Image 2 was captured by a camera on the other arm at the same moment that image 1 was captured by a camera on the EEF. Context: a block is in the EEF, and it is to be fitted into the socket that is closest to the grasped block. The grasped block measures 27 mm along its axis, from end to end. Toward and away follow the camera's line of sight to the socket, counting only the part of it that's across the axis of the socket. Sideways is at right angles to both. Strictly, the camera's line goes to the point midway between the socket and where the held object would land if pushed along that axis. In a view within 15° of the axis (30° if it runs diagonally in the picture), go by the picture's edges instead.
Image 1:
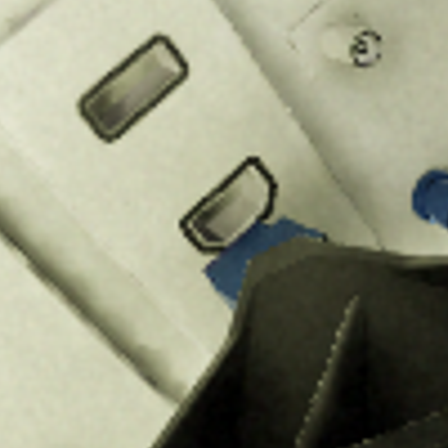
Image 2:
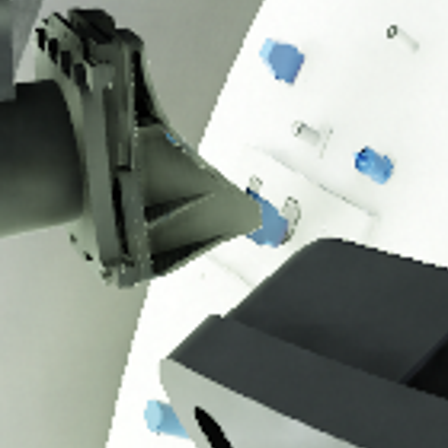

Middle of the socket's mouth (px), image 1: (233, 211)
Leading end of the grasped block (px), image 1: (238, 257)
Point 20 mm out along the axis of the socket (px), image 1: (276, 242)
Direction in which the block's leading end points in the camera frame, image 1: [-0.53, -0.05, 0.85]
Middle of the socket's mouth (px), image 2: (287, 221)
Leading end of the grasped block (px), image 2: (279, 233)
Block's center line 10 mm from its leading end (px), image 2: (266, 224)
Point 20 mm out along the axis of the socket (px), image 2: (260, 208)
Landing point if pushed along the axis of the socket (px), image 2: (289, 237)
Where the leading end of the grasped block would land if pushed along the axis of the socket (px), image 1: (225, 246)

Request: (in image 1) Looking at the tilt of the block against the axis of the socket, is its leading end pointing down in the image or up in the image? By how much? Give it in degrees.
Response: Down, 5.8°

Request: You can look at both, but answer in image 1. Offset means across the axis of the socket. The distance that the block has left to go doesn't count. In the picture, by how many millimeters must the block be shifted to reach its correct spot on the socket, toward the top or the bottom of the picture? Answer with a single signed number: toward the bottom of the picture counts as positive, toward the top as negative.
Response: -7.3 mm

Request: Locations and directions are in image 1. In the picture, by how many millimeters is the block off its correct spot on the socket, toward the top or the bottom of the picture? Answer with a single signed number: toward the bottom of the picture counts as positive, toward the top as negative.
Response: +7.3 mm

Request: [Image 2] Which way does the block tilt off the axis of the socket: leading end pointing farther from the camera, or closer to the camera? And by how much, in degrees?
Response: Closer, 3.2°

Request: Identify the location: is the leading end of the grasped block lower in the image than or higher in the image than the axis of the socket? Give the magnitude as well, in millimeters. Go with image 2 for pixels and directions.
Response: Lower, 6.8 mm

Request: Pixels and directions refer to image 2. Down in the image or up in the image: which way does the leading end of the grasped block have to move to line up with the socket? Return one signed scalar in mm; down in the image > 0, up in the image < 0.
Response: -6.8
